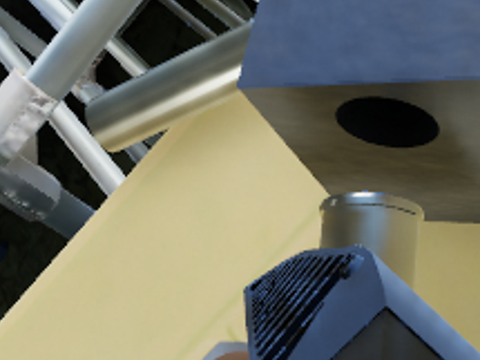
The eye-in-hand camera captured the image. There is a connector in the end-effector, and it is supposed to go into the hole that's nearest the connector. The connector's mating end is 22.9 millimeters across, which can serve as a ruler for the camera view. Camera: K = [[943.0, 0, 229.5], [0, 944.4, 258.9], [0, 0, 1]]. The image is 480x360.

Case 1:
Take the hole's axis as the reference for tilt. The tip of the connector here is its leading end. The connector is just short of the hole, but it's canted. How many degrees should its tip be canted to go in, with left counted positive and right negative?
-7°
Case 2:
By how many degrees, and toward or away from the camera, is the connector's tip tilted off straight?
6 degrees, toward the camera.
